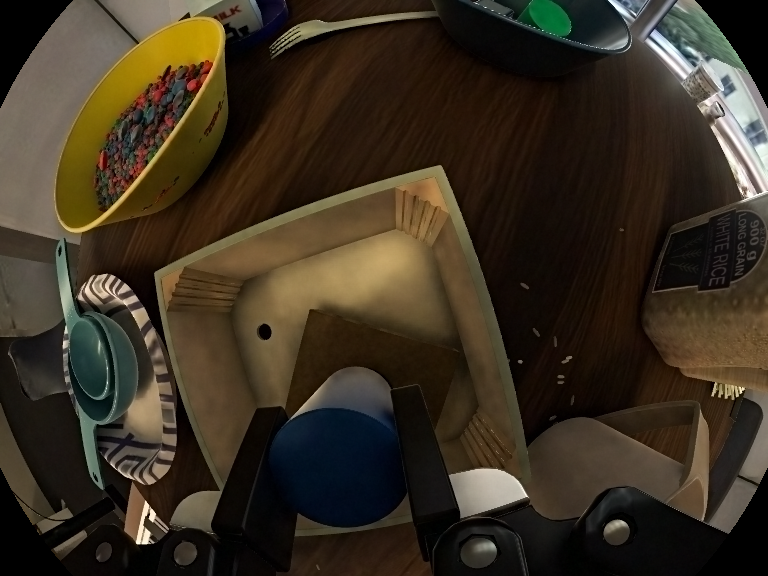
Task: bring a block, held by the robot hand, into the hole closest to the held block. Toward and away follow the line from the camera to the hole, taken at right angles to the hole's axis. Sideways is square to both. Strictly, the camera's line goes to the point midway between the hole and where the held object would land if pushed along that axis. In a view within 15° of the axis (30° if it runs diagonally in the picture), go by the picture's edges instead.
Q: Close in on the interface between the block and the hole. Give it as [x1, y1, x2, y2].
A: [250, 260, 500, 510]
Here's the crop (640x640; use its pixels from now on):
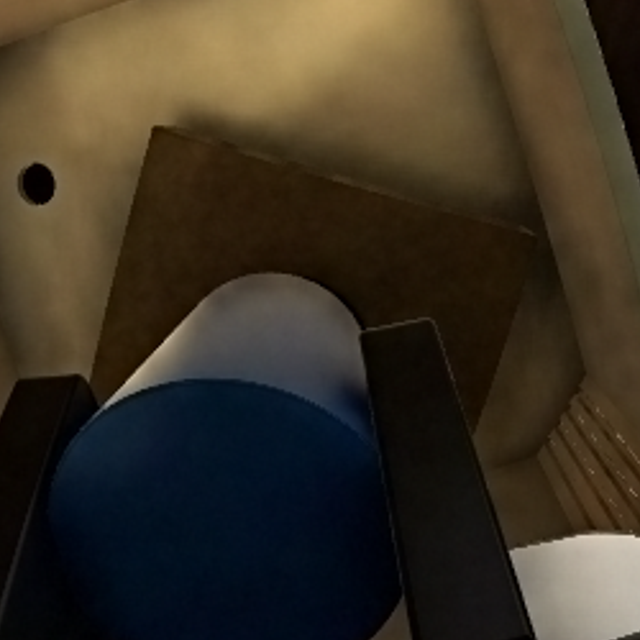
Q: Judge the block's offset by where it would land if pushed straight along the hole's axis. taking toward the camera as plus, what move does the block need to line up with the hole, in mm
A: -6 mm
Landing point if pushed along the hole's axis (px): (290, 324)
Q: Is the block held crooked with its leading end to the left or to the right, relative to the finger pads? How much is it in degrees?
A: Left, 1°
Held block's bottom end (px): (272, 365)
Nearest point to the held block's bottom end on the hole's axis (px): (266, 401)
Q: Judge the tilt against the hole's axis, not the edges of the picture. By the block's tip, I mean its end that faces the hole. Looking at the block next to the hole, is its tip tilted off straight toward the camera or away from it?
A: Its tip is tilted off away from the camera.
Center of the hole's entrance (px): (285, 355)
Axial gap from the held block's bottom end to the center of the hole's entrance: 25 mm
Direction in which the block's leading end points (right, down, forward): [-0.03, 0.13, 0.99]
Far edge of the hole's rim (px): (255, 425)
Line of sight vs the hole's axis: 19°
